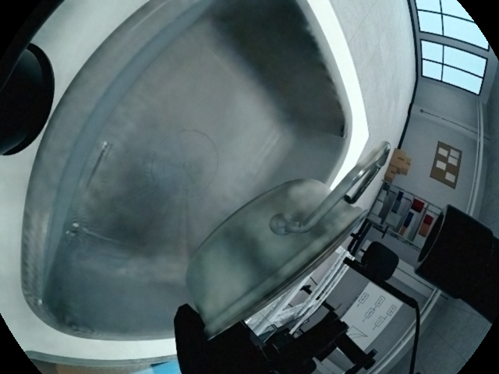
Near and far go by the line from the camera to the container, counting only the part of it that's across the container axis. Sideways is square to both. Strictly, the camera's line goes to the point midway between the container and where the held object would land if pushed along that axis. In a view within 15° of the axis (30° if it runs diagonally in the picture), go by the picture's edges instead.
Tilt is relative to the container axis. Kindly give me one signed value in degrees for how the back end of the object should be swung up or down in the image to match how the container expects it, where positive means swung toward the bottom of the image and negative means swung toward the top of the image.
-10°

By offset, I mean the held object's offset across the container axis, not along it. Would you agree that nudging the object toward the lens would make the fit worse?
No

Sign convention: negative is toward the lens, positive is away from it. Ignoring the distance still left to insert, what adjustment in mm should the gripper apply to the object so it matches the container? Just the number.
-14.7

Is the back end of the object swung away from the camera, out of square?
Yes

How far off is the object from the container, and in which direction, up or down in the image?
2.6 mm down

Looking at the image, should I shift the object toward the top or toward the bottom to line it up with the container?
Shift it toward the top of the image.

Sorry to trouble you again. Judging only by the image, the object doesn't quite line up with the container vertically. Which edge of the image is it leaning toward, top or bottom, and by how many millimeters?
Bottom, 2.6 mm
